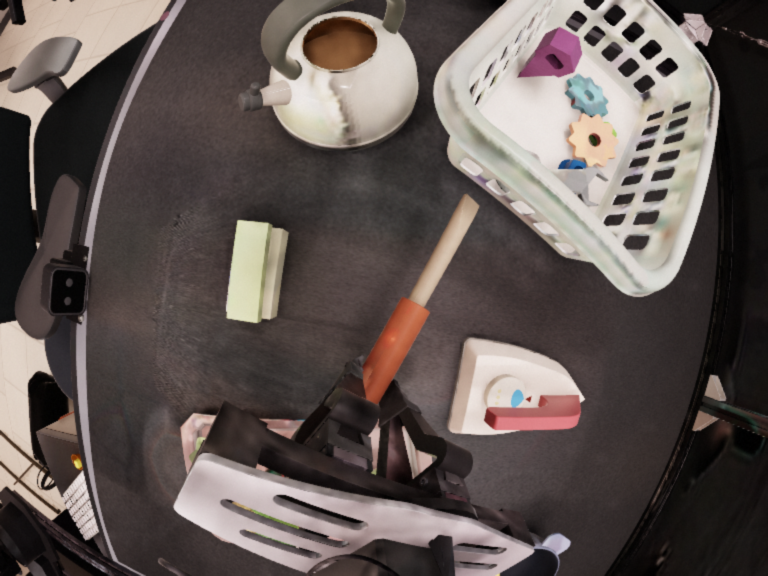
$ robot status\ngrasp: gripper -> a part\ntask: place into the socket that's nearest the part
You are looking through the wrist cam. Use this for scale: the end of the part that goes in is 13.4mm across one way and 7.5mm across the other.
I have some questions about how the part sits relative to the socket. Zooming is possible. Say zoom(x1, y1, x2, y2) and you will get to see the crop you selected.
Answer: zoom(360, 0, 720, 360)
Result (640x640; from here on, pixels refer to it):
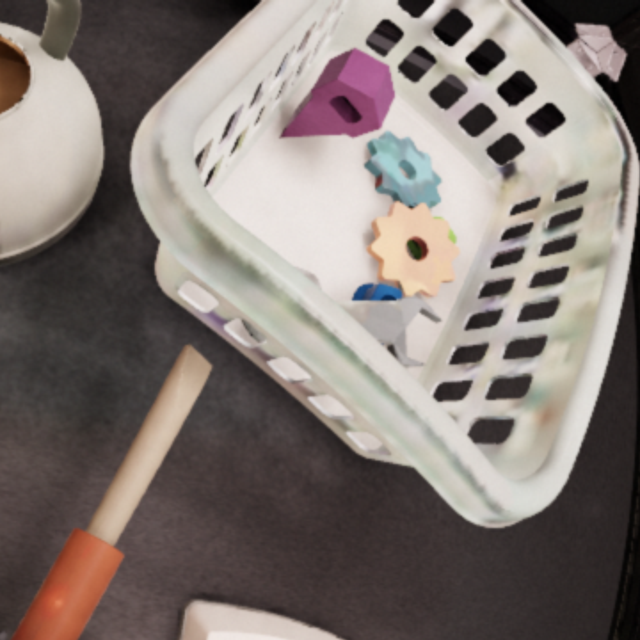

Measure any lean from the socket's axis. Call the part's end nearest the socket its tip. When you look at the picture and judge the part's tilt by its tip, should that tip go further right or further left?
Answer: The tip should go further right.

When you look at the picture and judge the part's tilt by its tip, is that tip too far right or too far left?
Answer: The tip is too far left.

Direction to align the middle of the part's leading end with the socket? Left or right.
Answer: right

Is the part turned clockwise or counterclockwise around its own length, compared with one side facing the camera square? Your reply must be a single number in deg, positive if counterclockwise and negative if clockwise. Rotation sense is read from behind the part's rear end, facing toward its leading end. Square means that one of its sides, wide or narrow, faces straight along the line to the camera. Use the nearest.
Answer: -33.3

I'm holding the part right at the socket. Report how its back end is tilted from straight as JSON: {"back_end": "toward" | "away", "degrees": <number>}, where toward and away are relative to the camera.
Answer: {"back_end": "toward", "degrees": 4.9}

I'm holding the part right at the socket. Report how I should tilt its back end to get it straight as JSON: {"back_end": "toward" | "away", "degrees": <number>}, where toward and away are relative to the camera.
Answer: {"back_end": "away", "degrees": 4.9}
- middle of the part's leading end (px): (199, 354)
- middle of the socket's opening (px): (345, 109)
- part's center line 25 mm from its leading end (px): (169, 410)
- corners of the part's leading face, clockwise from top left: (184, 344), (190, 343), (213, 365), (207, 365)
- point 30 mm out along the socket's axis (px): (326, 146)
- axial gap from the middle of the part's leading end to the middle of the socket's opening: 156.7 mm
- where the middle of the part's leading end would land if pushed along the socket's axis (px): (340, 101)
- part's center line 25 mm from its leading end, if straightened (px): (166, 411)
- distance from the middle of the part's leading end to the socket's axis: 5.4 mm
